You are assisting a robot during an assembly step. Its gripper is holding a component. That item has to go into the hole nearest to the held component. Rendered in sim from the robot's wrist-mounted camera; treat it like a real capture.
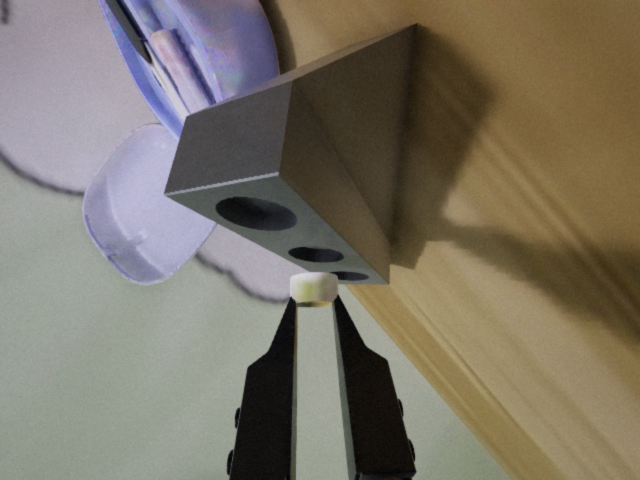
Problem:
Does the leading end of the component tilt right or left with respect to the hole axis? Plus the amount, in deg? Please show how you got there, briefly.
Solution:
Leading end at (313, 277)
10 mm back along its center line: (314, 302)
If it were straight, that would be at (311, 302)
The difference has a component of 3.0 px right
At about 2.48 px/mm, that's 3.0 / 2.48 = 1.2 mm
Its rear end leans asin(1.2 / 10) = 7° that way, so its leading end points left
Final answer: Left, 7°

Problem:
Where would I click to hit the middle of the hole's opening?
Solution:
(316, 255)

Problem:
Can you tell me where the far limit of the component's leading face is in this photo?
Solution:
(313, 282)

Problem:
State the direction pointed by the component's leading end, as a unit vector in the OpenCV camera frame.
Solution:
[-0.04, -0.94, 0.35]

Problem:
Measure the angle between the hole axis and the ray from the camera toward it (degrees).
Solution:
74°

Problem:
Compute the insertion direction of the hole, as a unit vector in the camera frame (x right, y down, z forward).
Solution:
[0.08, -0.94, 0.32]

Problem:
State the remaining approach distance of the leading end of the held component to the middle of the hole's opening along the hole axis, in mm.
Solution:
9.6 mm

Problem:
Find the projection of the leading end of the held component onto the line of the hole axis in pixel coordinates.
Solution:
(314, 277)

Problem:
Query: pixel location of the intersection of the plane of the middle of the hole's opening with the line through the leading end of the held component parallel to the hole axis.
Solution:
(315, 255)
